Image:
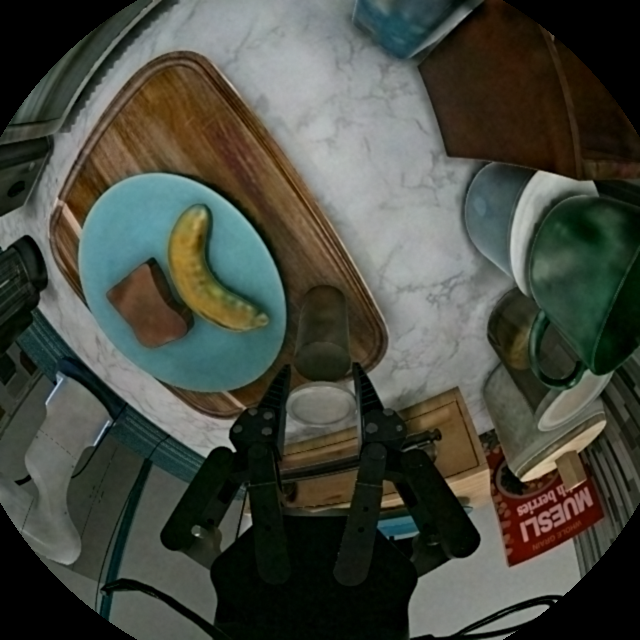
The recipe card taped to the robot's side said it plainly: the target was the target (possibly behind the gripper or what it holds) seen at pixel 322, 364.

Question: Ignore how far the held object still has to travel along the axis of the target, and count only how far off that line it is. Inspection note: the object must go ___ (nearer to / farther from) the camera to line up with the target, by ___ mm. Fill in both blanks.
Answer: Nearer to, 4.6 mm
